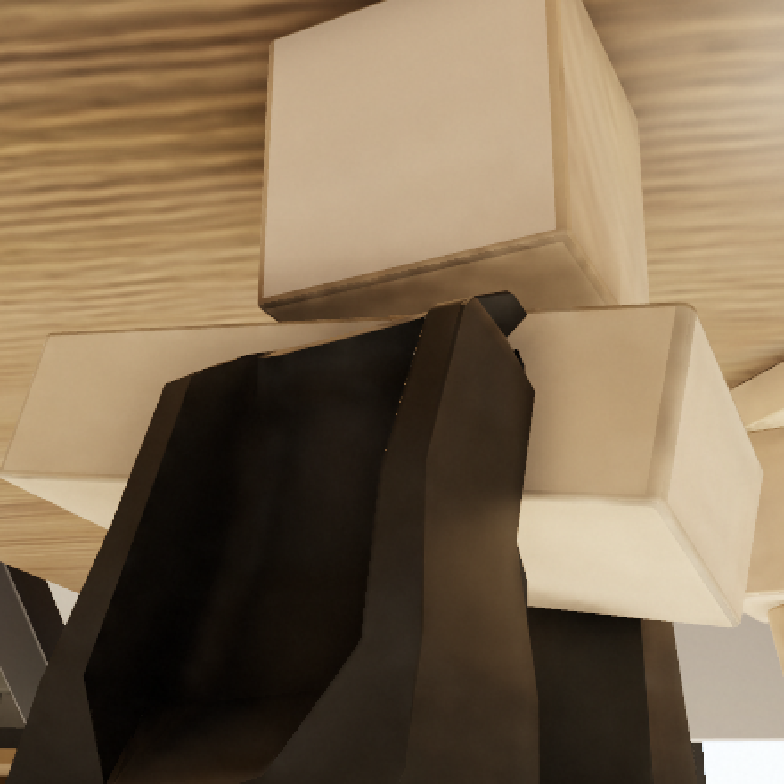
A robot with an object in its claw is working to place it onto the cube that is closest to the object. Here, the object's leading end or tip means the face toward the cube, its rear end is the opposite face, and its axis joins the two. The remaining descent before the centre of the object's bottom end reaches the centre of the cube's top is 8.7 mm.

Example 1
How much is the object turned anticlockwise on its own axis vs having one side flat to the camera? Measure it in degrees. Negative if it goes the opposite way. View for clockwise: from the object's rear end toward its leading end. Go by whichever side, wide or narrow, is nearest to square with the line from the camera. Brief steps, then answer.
Across its leading end, its midline runs from (144, 399) to (739, 397)
Square to the camera, that would run from (61, 314) to (719, 481)
So it's rolled about 34° anticlockwise
Answer: +34
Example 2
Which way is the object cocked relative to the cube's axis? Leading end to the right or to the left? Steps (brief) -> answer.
Leading end at (393, 398)
10 mm back along its center line: (367, 502)
If it were straight, that would be at (392, 506)
The difference has a component of 25.1 px to the left
At about 11.57 px/mm, that's 25.1 / 11.57 = 2.2 mm
Its rear end leans asin(2.2 / 10) = 13° that way, so its leading end points to the right
Answer: right
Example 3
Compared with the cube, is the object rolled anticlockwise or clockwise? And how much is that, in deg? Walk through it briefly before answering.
Across its leading end, its midline runs from (144, 399) to (739, 397)
Matched to the cube, that would run from (137, 394) to (741, 403)
So it's rolled about 2° anticlockwise
Answer: anticlockwise, 2°
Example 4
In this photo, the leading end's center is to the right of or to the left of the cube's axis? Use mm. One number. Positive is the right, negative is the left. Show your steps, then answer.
Leading end at (393, 398), cube at (465, 338)
Gap along the axis ≈ 8.7 mm
Pushed straight on, it lands at (394, 309)
Its miss has a component of 70.9 px to the left
Scale that way ≈ 10.59 px/mm
Offset = 70.9 / 10.59 = 6.7 mm
Answer: -6.7
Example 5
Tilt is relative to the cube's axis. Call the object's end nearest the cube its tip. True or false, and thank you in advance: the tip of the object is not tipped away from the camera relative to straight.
False
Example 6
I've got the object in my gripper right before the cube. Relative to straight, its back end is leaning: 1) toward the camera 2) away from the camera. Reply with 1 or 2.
1
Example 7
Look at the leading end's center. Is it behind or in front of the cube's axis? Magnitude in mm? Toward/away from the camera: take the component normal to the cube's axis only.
in front, 6.5 mm
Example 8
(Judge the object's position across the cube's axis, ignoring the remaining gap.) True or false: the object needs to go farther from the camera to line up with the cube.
True
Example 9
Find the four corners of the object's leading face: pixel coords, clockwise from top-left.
(43, 331), (692, 298), (773, 471), (225, 454)
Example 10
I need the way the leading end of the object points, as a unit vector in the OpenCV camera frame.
[0.22, -0.92, 0.32]
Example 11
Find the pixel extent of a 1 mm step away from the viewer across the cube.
4.3
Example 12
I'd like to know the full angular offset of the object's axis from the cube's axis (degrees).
13°
